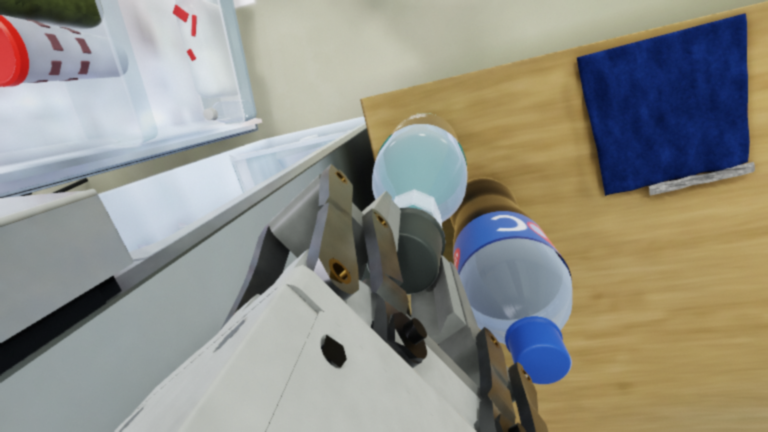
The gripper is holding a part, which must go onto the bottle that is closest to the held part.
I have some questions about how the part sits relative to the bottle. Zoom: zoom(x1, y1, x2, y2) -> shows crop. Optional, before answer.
zoom(340, 150, 480, 290)
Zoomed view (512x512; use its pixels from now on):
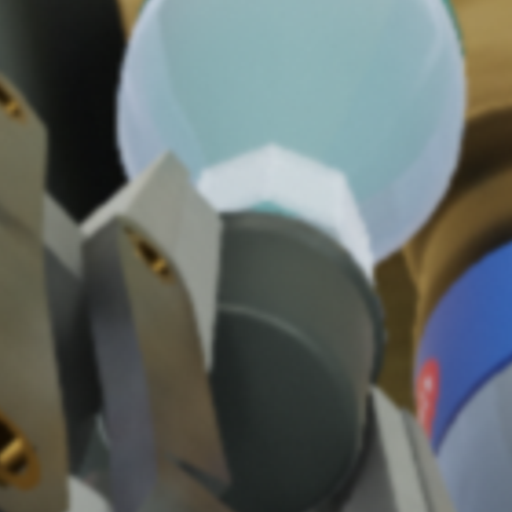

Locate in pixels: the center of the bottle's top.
(266, 292)

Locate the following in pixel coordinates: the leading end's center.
(254, 330)

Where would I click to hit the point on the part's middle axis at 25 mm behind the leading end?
(224, 420)

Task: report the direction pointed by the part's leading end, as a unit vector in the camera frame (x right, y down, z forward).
[0.22, -0.40, 0.89]

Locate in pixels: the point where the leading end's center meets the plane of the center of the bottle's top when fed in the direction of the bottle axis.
(255, 321)

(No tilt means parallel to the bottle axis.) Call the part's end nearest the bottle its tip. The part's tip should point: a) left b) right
a

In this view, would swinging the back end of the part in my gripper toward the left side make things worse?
Yes

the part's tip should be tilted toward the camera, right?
no

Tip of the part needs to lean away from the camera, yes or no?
Yes

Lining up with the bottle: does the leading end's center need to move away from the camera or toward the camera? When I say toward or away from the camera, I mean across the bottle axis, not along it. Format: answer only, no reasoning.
Toward

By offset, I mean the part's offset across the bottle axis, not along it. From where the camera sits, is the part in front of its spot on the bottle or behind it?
behind

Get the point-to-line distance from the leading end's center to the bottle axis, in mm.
5.0 mm
